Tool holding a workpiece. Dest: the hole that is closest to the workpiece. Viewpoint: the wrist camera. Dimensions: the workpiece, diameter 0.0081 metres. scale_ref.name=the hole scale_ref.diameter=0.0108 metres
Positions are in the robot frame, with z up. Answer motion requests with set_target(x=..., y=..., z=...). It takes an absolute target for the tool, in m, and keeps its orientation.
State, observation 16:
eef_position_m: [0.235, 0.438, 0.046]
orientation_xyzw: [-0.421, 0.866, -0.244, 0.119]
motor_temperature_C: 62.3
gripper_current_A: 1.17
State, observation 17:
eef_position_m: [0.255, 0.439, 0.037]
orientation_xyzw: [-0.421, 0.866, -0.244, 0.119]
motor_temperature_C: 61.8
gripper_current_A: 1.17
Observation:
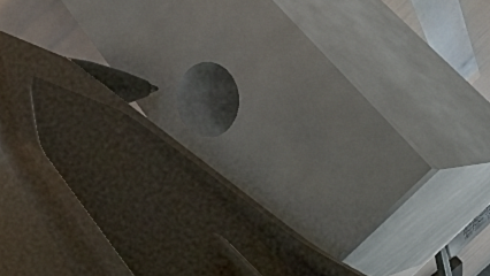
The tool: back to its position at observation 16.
set_target(x=0.235, y=0.438, z=0.046)
